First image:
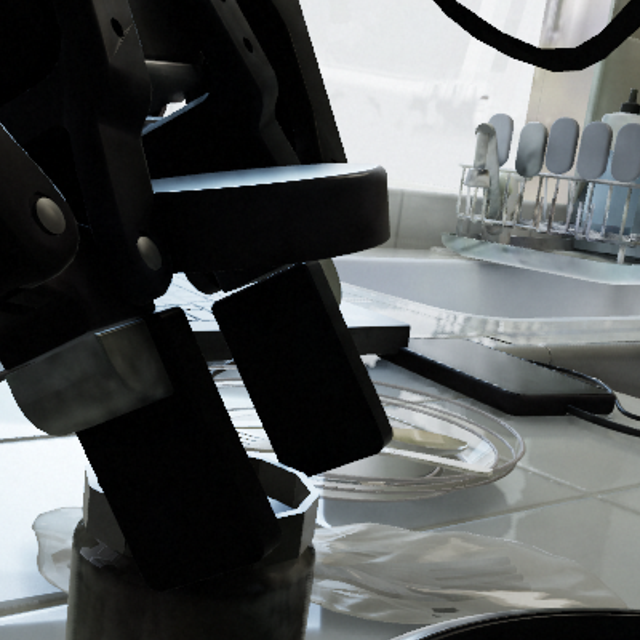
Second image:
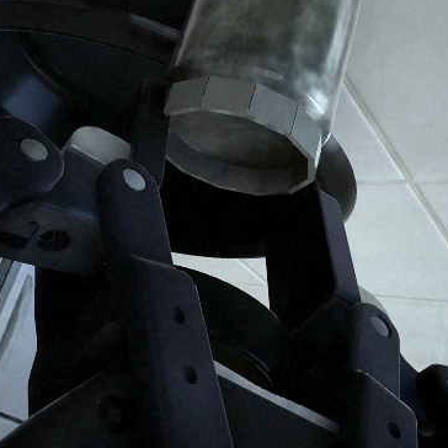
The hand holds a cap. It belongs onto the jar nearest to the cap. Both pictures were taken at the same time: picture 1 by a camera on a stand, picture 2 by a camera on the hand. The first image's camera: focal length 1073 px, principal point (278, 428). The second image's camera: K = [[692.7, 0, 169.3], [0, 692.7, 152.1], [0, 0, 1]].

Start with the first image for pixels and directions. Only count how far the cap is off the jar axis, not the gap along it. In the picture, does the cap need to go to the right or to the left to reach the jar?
It needs to go to the left.
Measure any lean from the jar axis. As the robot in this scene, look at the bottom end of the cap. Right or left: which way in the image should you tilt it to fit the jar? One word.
left
